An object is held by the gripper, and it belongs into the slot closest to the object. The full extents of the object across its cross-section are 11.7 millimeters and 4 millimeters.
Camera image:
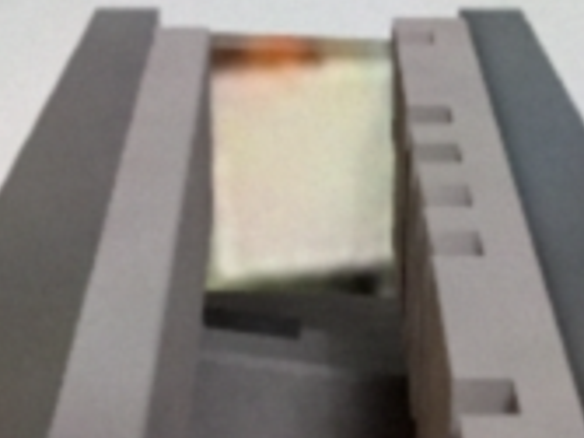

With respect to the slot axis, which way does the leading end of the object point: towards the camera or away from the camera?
away
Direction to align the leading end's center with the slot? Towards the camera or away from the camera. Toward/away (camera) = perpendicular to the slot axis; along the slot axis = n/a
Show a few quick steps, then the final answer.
Leading end at (302, 279), slot at (197, 315)
Gap along the axis ≈ 3.6 mm
Pushed straight in, it lands at (294, 339)
Its miss has a component of 11.8 px towards the camera
Scale that way ≈ 4.43 px/mm
Offset = 11.8 / 4.43 = 2.7 mm
=> away
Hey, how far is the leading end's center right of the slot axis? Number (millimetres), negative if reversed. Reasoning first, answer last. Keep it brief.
Leading end at (302, 279), slot at (197, 315)
Gap along the axis ≈ 3.6 mm
Pushed straight in, it lands at (294, 339)
Its miss has a component of 99.0 px right
Scale that way ≈ 16.73 px/mm
Offset = 99.0 / 16.73 = 5.9 mm
=> 5.9
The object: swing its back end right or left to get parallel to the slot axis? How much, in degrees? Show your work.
Leading end at (302, 279)
10 mm back along its center line: (310, 115)
If it were straight, that would be at (325, 111)
The difference has a component of 15.1 px left
At about 17.34 px/mm, that's 15.1 / 17.34 = 0.9 mm
Its back end leans asin(0.9 / 10) = 5° that way, so its leading end points right
=> right, 5 degrees
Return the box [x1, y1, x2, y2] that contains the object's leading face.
[200, 263, 404, 296]
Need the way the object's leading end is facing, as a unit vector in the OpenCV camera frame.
[-0.05, 0.97, 0.23]
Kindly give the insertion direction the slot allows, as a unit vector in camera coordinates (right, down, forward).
[-0.13, 0.99, 0.07]
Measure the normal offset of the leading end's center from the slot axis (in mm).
6.5 mm
